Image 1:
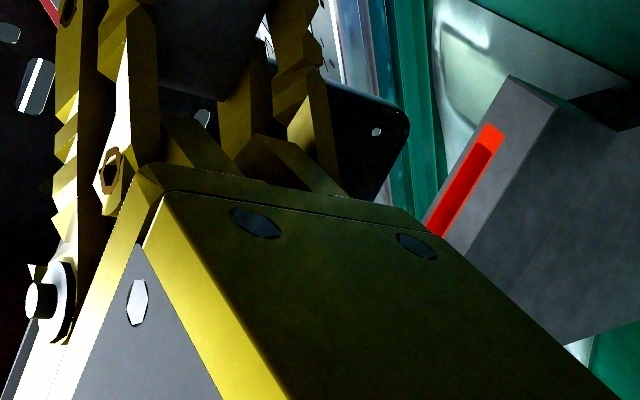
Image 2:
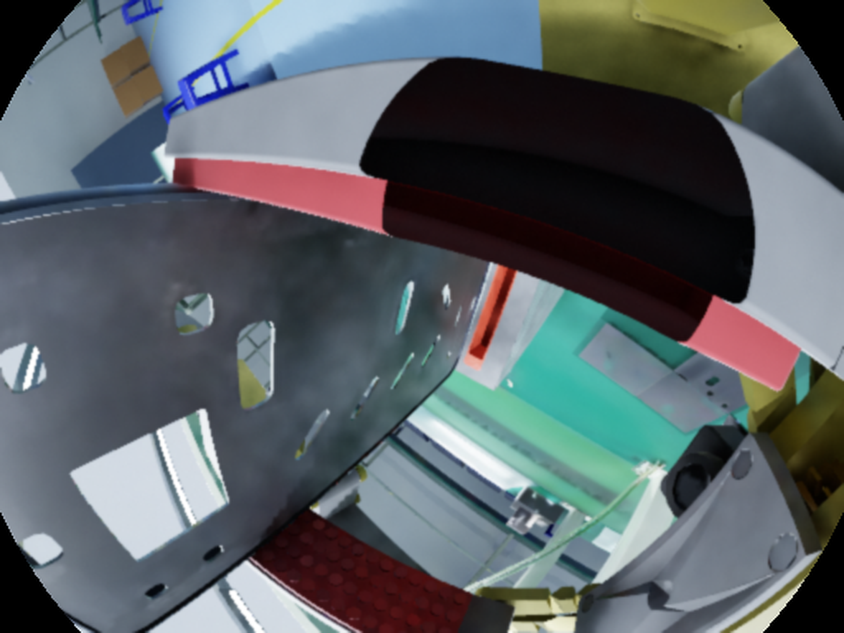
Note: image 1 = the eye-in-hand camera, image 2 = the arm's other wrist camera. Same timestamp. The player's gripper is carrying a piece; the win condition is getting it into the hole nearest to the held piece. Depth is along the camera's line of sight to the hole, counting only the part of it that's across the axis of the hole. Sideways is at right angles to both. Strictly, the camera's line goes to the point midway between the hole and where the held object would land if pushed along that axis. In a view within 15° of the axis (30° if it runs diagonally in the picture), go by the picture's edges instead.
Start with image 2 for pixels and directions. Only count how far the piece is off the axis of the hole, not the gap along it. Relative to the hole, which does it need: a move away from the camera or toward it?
toward
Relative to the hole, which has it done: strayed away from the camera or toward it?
away
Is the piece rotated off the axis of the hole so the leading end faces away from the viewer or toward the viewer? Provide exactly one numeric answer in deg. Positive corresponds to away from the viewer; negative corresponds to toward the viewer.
3
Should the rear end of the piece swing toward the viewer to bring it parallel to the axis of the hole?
no
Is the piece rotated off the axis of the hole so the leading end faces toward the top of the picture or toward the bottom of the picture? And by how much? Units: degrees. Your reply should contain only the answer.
up, 3 degrees
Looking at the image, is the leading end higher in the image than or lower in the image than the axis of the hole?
higher
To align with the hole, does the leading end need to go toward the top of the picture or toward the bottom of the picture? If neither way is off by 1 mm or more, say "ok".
down
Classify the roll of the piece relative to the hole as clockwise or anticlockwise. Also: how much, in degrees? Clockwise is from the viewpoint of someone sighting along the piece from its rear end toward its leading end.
anticlockwise, 2 degrees
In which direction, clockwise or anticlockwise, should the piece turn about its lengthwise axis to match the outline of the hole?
clockwise
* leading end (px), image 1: [362, 207]
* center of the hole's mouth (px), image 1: [430, 236]
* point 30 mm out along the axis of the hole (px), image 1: [365, 220]
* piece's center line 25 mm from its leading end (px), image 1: [304, 193]
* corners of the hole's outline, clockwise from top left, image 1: [477, 140], [492, 153], [387, 325], [376, 309]
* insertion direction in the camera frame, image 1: [0.83, 0.22, 0.52]
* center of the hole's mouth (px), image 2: [497, 296]
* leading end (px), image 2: [470, 298]
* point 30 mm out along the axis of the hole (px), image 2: [477, 306]
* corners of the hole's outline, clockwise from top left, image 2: [512, 226], [529, 232], [482, 360], [468, 353]
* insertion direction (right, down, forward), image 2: [0.52, -0.20, 0.83]
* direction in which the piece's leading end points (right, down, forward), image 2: [0.45, -0.23, 0.86]
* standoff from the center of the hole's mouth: 31 mm
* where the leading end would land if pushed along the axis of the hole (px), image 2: [492, 289]
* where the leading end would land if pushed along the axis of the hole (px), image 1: [428, 224]
